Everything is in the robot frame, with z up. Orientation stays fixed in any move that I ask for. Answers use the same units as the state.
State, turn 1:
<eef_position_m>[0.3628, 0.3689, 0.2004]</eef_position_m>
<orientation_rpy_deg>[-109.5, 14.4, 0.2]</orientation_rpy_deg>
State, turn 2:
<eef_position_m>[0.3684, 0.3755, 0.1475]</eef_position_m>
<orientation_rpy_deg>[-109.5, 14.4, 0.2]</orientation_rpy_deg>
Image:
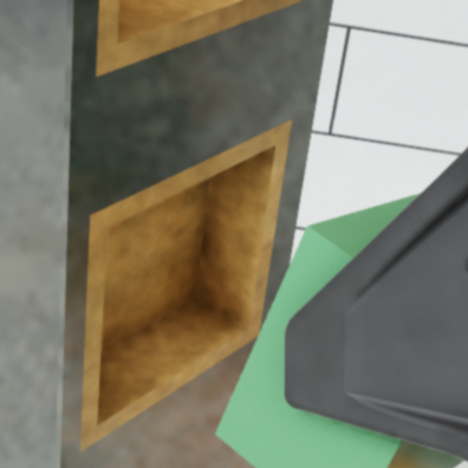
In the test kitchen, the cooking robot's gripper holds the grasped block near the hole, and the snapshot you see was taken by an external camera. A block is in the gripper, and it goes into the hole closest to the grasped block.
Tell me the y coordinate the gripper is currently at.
0.3755 m
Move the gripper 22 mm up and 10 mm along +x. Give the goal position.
[0.3784, 0.3755, 0.1695]
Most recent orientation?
[-109.5, 14.4, 0.2]
